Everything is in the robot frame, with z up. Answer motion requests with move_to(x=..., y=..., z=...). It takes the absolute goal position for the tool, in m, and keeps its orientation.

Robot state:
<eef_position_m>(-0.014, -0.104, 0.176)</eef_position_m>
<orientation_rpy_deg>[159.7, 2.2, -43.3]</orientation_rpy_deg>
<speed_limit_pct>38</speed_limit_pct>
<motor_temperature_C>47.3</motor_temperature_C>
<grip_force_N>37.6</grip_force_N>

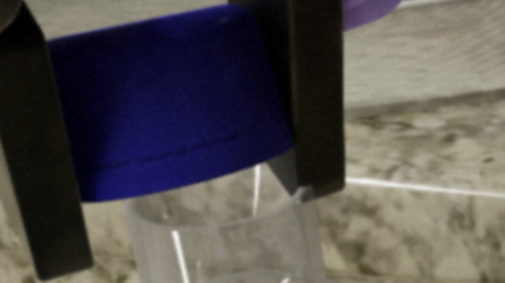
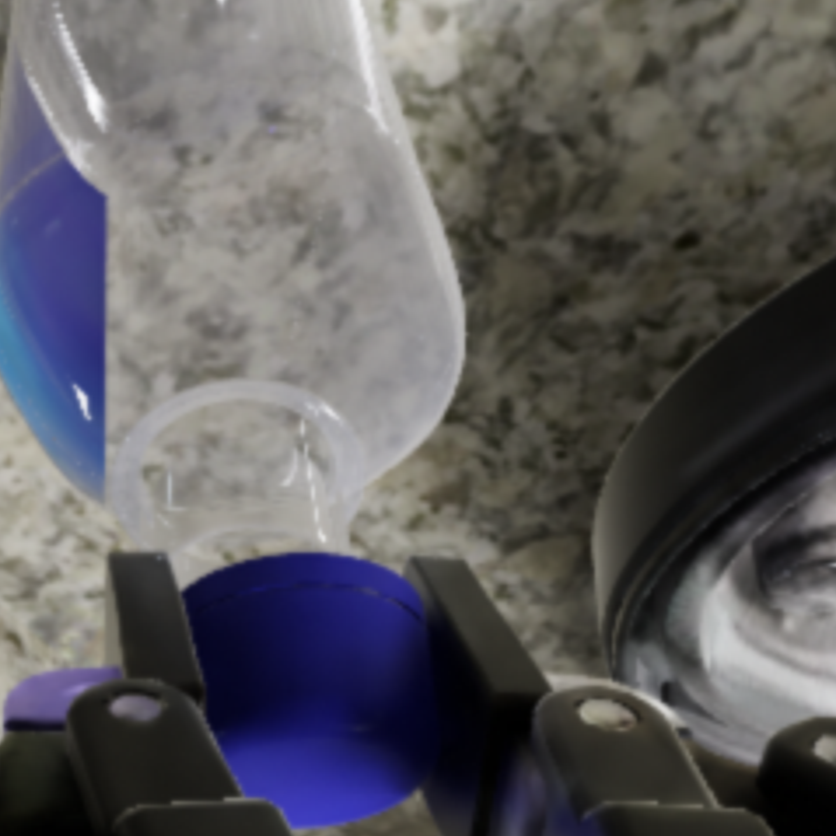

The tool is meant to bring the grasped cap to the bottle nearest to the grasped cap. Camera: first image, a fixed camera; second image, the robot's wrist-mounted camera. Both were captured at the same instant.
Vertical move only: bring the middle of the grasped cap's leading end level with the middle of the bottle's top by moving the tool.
move_to(x=-0.014, y=-0.104, z=0.171)
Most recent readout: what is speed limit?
38%
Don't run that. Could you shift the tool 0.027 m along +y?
move_to(x=-0.014, y=-0.077, z=0.176)
